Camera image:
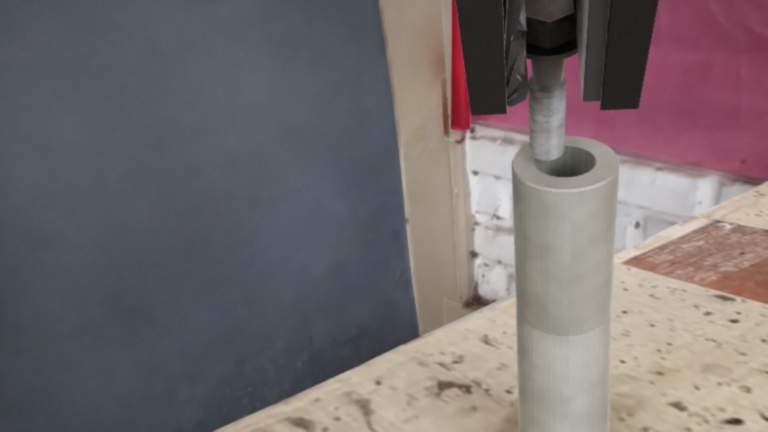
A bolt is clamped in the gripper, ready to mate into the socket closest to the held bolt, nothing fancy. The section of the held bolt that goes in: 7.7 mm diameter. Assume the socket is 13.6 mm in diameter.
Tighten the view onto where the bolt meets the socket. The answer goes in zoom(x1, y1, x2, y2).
zoom(480, 40, 670, 230)
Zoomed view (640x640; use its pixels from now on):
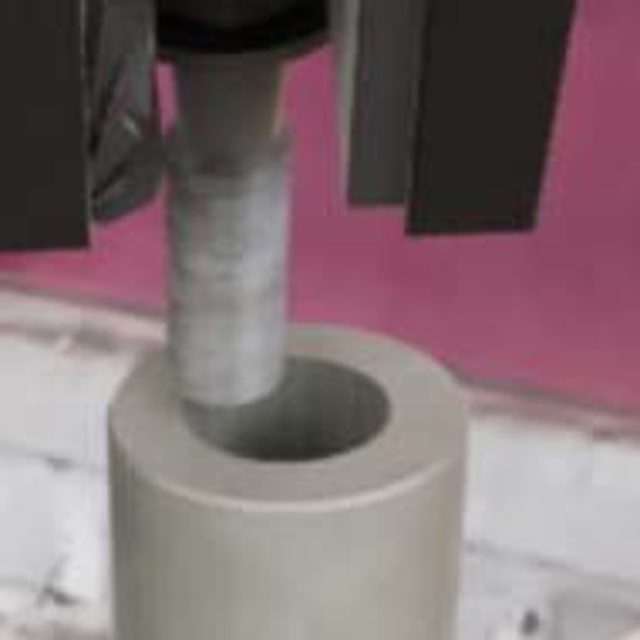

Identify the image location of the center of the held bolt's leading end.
(225, 365)

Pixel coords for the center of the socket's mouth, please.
(285, 408)

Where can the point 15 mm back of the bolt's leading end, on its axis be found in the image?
(227, 190)

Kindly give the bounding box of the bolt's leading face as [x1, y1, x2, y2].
[166, 326, 284, 405]

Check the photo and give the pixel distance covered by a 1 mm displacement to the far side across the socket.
7.8

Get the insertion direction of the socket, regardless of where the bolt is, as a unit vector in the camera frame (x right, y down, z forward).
[0.12, 0.82, 0.56]

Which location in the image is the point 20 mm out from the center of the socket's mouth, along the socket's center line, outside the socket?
(289, 132)

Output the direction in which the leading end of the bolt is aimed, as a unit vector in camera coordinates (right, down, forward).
[0.14, 0.67, 0.73]

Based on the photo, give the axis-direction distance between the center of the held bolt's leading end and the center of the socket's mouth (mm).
1.9 mm

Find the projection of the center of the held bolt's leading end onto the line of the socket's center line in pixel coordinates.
(285, 383)

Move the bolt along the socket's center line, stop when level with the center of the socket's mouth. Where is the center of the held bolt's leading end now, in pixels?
(225, 390)

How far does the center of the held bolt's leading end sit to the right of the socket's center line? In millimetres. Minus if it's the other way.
-3.9

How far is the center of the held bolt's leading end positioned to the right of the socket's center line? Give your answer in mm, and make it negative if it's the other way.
-3.9

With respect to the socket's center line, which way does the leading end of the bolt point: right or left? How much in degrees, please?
Left, 1°

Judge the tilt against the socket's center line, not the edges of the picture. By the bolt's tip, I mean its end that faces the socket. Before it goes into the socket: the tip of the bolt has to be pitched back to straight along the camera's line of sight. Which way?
Toward the lens

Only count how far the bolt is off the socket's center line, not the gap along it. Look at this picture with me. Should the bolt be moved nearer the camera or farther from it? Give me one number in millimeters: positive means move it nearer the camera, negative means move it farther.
+2.4 mm

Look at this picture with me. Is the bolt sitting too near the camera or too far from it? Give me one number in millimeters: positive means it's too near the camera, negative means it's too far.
-2.4 mm
